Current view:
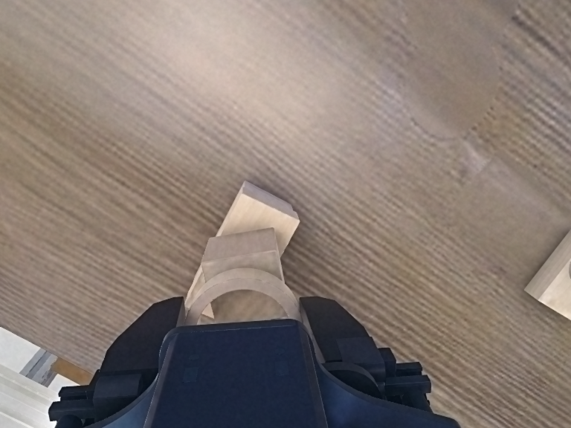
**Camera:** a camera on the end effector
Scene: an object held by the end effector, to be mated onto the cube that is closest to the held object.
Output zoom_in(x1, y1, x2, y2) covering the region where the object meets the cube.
zoom_in(110, 198, 340, 428)
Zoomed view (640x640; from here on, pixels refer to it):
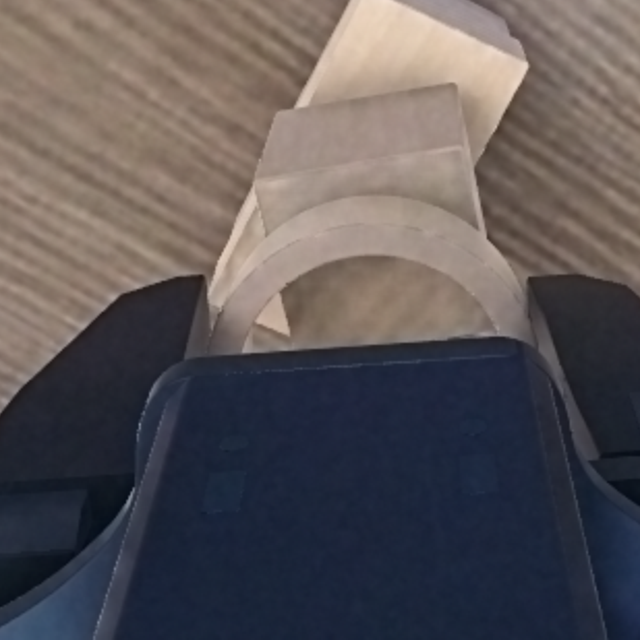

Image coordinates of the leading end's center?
(377, 343)

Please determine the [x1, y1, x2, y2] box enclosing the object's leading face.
[220, 194, 531, 488]

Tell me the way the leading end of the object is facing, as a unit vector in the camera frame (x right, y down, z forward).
[-0.07, -0.11, 0.99]

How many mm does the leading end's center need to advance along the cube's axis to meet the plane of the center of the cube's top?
7.1 mm

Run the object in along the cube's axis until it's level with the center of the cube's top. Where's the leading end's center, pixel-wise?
(378, 319)

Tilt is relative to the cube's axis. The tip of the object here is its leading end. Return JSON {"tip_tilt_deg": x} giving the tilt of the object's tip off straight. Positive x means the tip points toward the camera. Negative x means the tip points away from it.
{"tip_tilt_deg": -8}

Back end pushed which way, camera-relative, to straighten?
Away from the camera.

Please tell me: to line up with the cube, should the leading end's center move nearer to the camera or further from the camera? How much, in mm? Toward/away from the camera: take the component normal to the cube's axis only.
Nearer, 9.3 mm
